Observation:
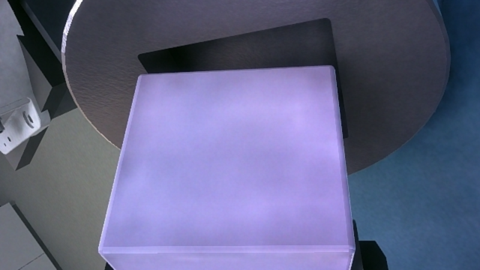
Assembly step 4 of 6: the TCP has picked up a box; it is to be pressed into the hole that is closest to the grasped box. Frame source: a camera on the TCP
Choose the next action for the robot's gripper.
Twist the box 10.1° anticlockwise, as seen from its back end. Move the box 2.5 mm to the right and 3.9 mm nearer to the camera. Then push it straight in.
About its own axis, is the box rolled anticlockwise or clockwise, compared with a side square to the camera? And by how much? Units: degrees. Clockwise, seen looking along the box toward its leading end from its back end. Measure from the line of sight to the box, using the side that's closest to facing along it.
Anticlockwise, 7.0°
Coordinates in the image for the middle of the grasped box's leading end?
(243, 126)
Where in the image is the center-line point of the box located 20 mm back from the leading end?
(240, 183)
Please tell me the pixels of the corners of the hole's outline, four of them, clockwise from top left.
(135, 53), (330, 17), (349, 137), (199, 156)
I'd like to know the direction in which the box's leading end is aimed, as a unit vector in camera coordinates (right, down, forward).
[0.04, -0.80, 0.60]
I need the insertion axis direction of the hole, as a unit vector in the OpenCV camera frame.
[0.04, -0.80, 0.59]
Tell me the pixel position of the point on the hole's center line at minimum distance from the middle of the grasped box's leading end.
(251, 118)
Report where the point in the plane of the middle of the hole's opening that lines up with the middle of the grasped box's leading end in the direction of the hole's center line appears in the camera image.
(244, 107)
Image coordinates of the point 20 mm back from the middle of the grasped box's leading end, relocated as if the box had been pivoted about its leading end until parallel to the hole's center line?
(240, 183)
